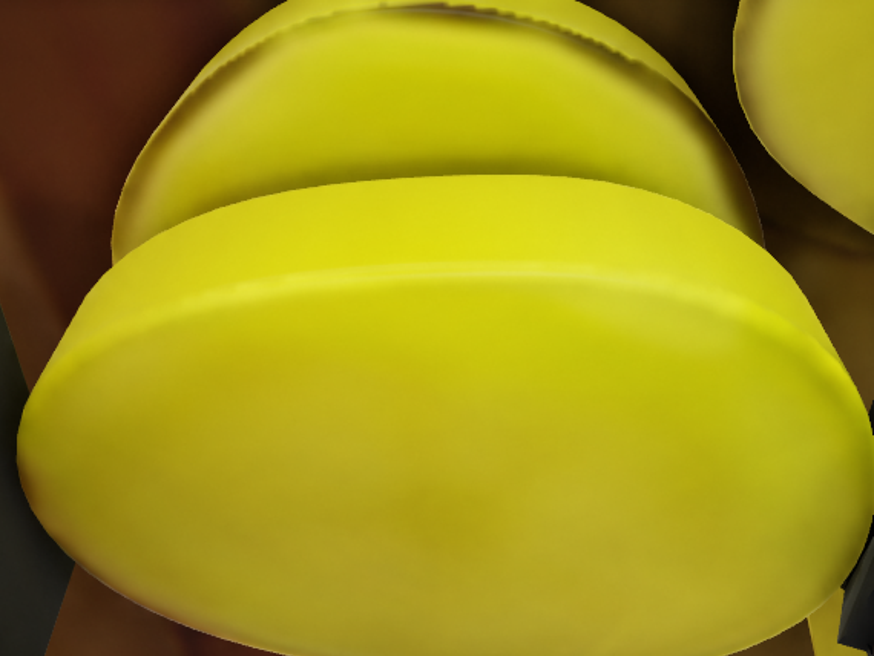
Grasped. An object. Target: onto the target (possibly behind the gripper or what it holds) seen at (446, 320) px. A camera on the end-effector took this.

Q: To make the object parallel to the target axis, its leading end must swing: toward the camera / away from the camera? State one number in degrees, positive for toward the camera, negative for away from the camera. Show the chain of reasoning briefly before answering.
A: If it were straight, the object would be seen about 43° from end-on
It's seen about 47° from end-on
Its tail end leans 47 - 43 = 4° away from the camera, so its leading end points toward the camera
So: -4

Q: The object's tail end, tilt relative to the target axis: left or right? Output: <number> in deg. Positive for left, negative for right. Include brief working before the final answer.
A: Leading end at (446, 402)
10 mm back along its center line: (446, 511)
If it were straight, that would be at (444, 504)
The difference has a component of 1.3 px right
At about 15.05 px/mm, that's 1.3 / 15.05 = 0.1 mm
Its tail end leans asin(0.1 / 10) = 1° that way, so its leading end points left
So: -1

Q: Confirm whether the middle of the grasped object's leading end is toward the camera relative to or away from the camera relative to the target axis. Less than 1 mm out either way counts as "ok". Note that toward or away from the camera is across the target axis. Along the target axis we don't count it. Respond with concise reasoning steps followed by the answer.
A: Leading end at (446, 402), target at (446, 320)
Gap along the axis ≈ 16.2 mm
Pushed straight on, it lands at (447, 271)
Its miss has a component of 48.8 px toward the camera
Scale that way ≈ 9.34 px/mm
Offset = 48.8 / 9.34 = 5.2 mm
So: Toward
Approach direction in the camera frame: [0.05, -0.66, 0.75]
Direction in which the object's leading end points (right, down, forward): [0.04, -0.71, 0.70]
